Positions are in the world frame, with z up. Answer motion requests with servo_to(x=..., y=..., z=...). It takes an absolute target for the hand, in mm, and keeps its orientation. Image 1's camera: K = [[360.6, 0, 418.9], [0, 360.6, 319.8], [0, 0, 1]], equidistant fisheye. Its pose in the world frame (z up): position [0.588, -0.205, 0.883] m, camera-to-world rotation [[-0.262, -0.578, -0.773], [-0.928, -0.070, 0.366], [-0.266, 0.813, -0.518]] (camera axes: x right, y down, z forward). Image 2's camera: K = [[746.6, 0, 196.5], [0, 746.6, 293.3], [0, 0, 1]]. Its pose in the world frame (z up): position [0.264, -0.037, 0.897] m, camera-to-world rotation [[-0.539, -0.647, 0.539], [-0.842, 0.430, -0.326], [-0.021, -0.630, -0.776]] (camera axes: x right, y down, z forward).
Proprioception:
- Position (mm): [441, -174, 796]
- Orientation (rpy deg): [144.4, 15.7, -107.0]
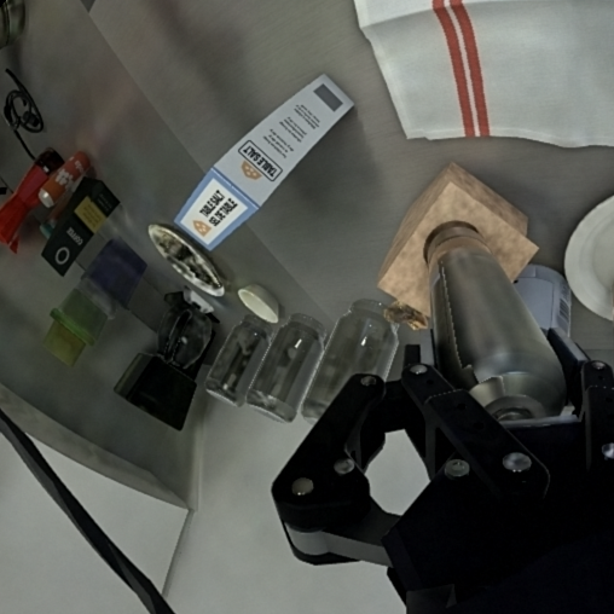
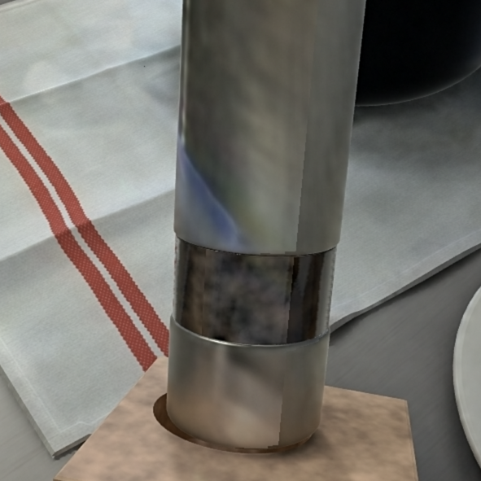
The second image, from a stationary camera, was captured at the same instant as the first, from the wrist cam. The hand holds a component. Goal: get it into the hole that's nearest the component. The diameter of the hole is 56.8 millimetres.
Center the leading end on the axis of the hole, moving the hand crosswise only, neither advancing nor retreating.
servo_to(x=444, y=-172, z=795)
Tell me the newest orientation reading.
[144.4, 15.7, -107.0]
